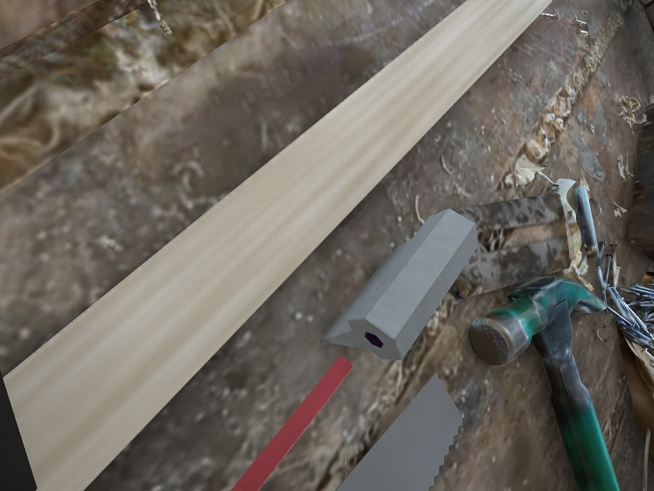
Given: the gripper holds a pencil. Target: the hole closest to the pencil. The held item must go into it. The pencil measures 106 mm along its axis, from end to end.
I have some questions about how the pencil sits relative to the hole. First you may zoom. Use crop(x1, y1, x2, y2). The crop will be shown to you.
crop(260, 300, 440, 480)
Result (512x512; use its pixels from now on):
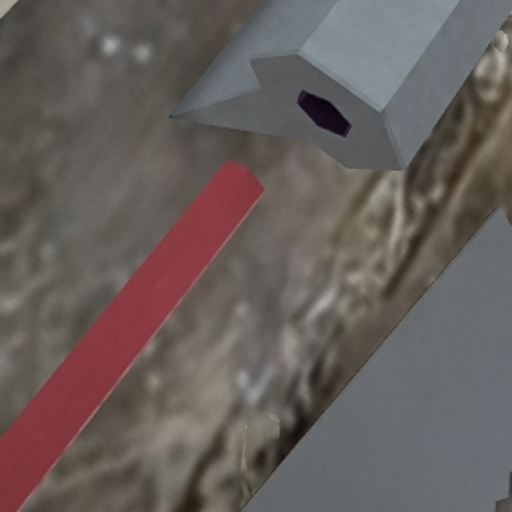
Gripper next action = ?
Swing the pencil's back end 8° away from the viewer, pivoting on its leading end. Move the pencil 3 mm to the right and 2 mm toward the viewer. Then slide it straight in.
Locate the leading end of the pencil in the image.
[242, 180]
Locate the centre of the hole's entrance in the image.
[323, 113]
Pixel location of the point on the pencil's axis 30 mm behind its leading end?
[67, 402]
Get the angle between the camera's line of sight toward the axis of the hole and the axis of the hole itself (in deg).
67°
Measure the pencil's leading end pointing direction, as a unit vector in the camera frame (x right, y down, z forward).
[0.59, -0.55, 0.59]
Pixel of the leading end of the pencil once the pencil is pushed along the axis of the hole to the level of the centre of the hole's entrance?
[300, 103]
